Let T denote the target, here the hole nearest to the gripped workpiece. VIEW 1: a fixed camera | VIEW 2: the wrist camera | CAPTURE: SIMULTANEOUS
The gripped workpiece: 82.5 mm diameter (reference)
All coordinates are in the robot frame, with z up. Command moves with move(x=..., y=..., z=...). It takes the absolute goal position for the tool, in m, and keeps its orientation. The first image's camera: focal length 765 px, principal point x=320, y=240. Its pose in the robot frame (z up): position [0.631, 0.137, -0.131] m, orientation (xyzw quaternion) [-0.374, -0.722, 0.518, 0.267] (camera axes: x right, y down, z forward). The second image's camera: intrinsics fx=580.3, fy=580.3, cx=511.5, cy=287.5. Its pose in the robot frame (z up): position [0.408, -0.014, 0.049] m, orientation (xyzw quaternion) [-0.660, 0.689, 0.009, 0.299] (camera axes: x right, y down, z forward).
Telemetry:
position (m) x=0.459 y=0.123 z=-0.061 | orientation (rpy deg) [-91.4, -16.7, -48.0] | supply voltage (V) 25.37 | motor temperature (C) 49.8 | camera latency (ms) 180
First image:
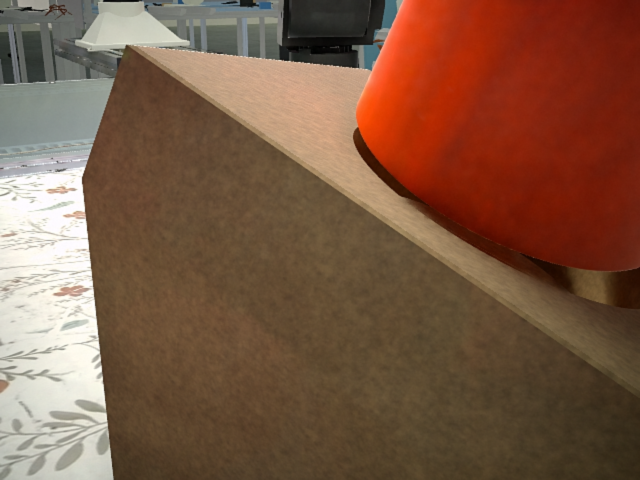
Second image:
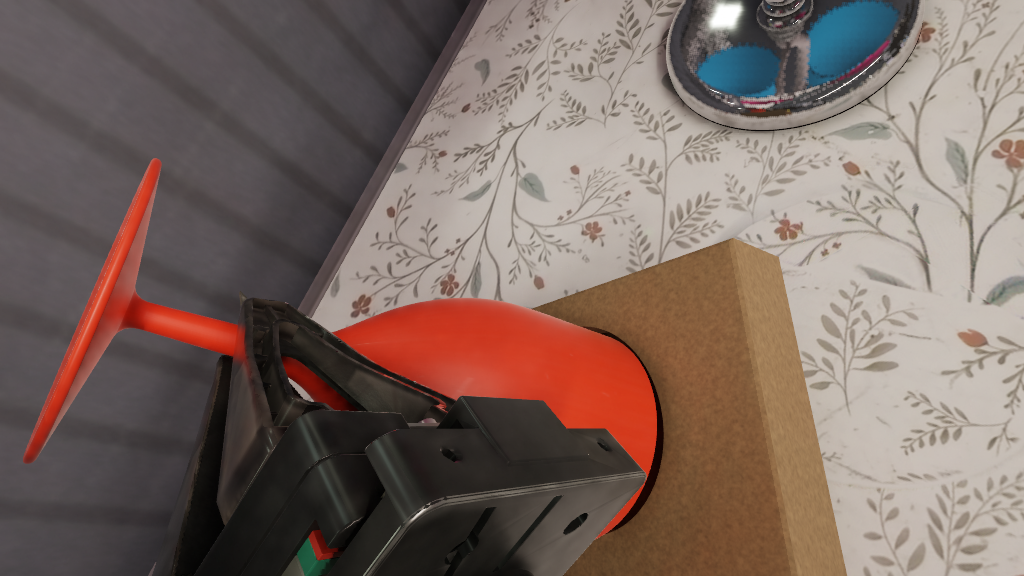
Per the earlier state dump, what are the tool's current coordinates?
x=0.459 y=0.123 z=-0.061
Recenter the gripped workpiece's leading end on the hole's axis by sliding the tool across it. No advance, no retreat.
move(x=0.462, y=0.128, z=-0.063)
